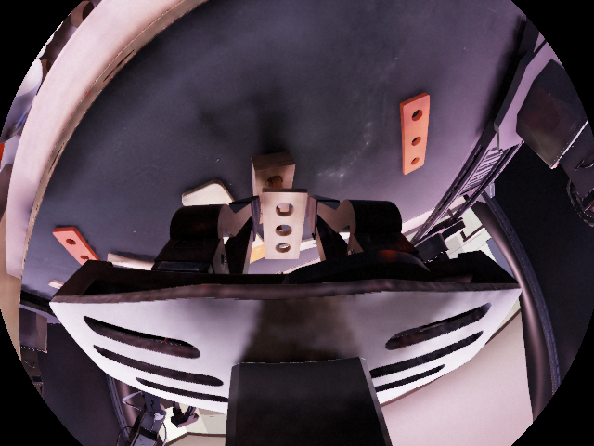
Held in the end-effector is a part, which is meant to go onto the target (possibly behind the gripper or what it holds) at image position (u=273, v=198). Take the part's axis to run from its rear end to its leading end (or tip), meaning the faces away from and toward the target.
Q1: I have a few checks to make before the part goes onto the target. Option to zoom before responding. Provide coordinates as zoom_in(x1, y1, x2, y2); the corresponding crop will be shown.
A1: zoom_in(190, 140, 340, 290)
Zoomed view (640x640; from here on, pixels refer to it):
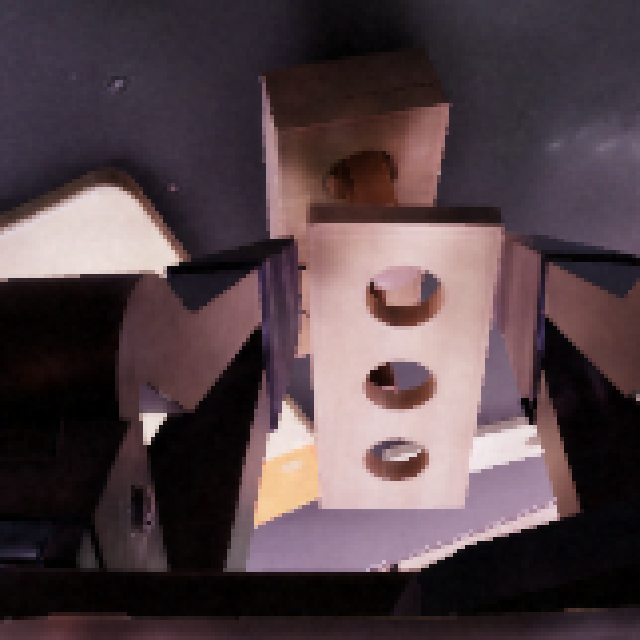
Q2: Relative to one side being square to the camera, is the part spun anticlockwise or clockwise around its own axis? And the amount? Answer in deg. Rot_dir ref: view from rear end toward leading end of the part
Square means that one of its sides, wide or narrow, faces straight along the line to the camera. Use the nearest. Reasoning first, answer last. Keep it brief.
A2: Across its leading end, its midline runs from [314, 368] to [478, 367]
Square to the camera, that would run from [314, 372] to [478, 363]
So it's rolled about 4° clockwise
So: 4° clockwise
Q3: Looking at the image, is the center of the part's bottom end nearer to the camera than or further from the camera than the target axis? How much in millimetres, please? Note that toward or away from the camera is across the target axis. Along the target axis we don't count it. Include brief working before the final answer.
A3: Leading end at [396, 368], target at [357, 248]
Gap along the axis ≈ 26.5 mm
Pushed straight on, it lands at [357, 250]
Its miss has a component of 1.5 px further from the camera
Scale that way ≈ 3.08 px/mm
Offset = 1.5 / 3.08 = 0.5 mm
So: 0.5 mm further
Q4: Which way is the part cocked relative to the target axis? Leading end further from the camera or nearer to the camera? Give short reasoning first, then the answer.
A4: If it were straight, the part would be seen about 62° from end-on
It's seen about 45° from end-on
Its rear end leans 62 - 45 = 17° nearer to the camera, so its leading end points further from the camera
So: Further
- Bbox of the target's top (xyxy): [273, 102, 453, 360]
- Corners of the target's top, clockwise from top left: [273, 130], [453, 102], [416, 332], [286, 360]
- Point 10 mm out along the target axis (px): [371, 291]
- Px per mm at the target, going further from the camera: 3.1
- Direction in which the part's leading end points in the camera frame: [-0.08, -0.70, 0.71]
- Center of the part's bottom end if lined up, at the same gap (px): [396, 366]
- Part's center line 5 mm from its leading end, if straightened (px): [404, 392]
